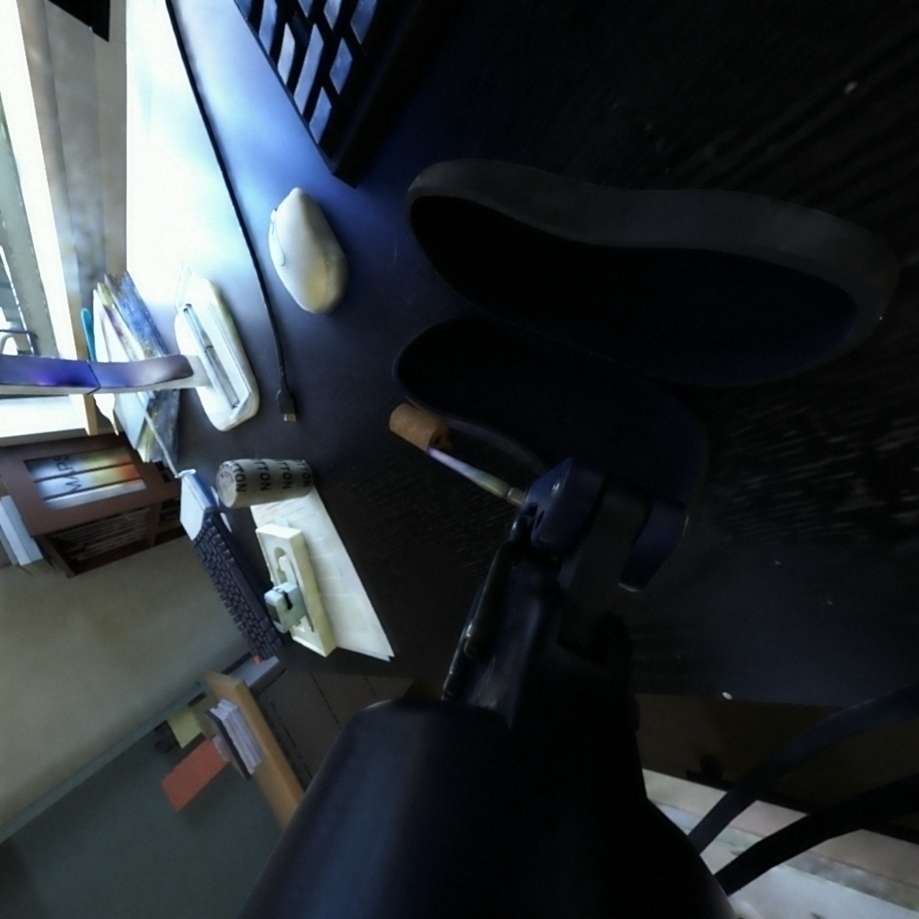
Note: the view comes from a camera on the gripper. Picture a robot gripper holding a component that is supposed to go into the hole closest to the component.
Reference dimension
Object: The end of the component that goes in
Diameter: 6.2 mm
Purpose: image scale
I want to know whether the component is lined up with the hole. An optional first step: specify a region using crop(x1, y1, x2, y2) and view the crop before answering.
crop(390, 390, 490, 490)
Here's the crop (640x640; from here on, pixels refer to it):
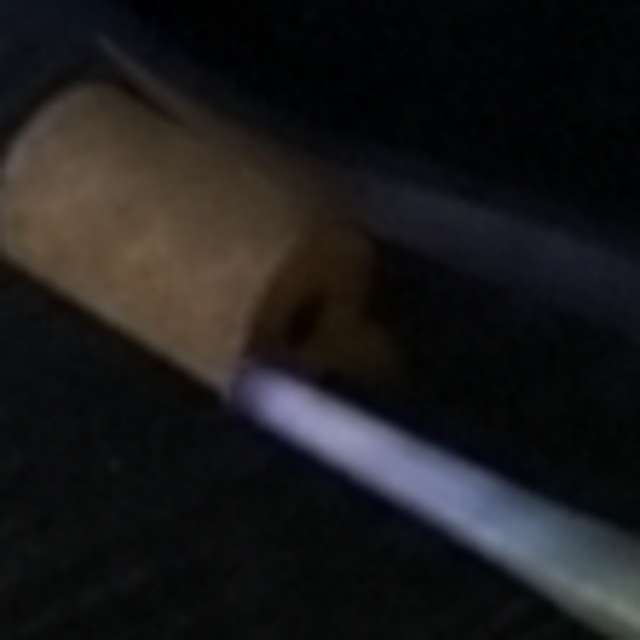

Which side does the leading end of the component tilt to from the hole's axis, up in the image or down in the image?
Down

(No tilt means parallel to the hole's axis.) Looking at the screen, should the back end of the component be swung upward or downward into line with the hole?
downward

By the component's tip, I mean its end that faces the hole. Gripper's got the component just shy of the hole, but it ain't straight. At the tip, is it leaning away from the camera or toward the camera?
Toward

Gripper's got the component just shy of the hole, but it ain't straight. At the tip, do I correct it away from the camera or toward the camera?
Away

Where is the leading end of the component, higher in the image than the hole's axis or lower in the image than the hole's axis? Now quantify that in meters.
0.0095 m lower

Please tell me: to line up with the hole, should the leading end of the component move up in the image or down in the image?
Up

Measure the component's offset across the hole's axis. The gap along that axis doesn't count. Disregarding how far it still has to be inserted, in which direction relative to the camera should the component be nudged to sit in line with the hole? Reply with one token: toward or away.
away

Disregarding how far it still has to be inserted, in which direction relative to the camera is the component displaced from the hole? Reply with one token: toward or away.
toward

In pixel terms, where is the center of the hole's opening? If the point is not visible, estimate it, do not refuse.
(306, 319)

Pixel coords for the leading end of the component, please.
(242, 383)

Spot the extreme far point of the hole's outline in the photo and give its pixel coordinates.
(320, 328)

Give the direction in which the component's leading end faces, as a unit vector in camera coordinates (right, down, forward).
[-0.84, -0.44, 0.31]

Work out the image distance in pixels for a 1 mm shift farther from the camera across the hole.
4.1

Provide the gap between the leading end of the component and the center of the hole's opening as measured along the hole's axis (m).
0.0012

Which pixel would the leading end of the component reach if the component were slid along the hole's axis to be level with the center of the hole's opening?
(234, 378)
